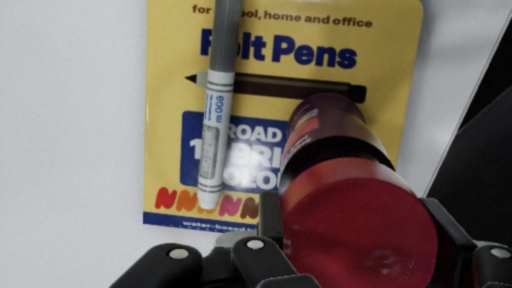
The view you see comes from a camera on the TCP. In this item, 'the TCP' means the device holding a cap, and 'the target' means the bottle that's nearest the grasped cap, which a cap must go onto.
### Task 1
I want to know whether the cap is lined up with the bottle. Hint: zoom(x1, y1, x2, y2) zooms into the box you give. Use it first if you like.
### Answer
zoom(200, 48, 440, 288)
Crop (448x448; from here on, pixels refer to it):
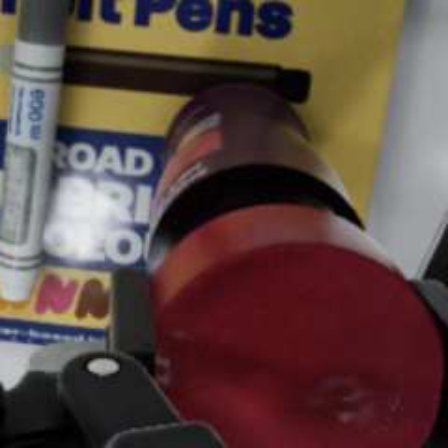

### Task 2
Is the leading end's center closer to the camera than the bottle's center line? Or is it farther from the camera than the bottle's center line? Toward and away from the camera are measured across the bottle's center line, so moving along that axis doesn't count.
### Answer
Closer

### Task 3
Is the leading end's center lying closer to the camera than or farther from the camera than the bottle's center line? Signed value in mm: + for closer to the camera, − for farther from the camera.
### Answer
3.3

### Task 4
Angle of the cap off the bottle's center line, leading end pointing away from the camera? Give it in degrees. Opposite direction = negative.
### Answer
1

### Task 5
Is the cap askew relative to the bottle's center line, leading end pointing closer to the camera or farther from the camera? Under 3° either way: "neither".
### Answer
neither

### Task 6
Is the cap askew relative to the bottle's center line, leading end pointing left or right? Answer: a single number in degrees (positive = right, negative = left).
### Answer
-4

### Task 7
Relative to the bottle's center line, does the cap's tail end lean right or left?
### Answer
Right

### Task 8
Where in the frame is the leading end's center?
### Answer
(273, 333)

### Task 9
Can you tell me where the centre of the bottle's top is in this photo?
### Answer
(262, 292)

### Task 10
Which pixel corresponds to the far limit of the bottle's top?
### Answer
(279, 380)

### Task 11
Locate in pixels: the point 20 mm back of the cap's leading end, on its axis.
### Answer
(292, 388)

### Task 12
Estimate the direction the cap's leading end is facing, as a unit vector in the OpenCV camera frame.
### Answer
[0.03, -0.27, 0.96]

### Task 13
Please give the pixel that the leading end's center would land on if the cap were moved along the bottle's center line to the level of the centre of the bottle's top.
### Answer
(262, 277)

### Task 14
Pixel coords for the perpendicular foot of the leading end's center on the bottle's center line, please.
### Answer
(273, 349)

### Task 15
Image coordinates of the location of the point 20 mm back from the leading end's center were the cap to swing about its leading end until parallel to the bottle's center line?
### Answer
(284, 390)
